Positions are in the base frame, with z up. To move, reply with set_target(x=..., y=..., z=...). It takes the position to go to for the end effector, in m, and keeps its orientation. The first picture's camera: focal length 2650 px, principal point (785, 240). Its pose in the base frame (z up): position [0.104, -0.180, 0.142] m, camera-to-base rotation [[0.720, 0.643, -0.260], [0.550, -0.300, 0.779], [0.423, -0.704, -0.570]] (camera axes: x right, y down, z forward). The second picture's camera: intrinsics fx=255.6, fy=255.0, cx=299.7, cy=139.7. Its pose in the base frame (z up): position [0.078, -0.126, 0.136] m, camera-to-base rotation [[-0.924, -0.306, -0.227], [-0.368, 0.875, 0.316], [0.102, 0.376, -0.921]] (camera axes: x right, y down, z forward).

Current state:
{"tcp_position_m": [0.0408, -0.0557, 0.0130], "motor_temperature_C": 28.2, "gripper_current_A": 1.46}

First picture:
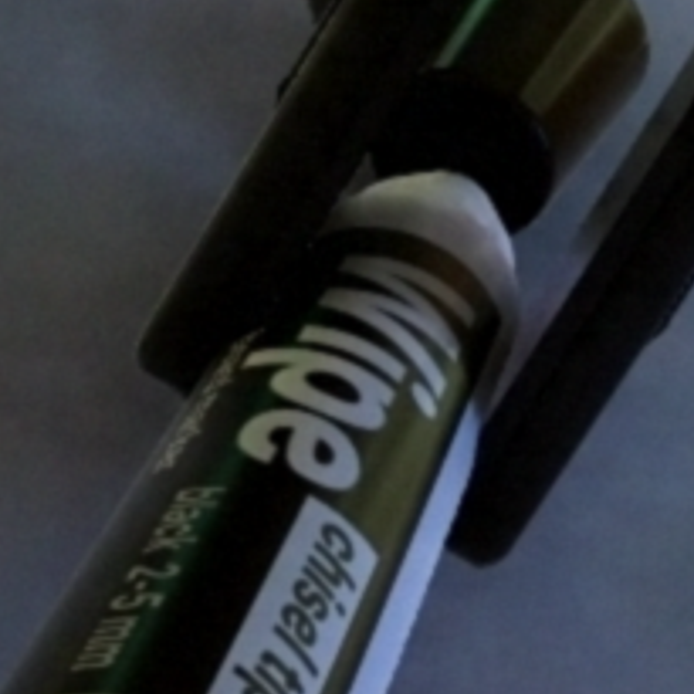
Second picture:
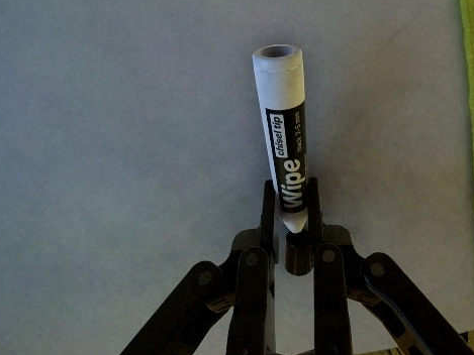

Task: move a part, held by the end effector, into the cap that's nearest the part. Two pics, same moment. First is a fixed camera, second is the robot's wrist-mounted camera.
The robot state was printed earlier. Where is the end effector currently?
[0.0408, -0.0557, 0.0130]
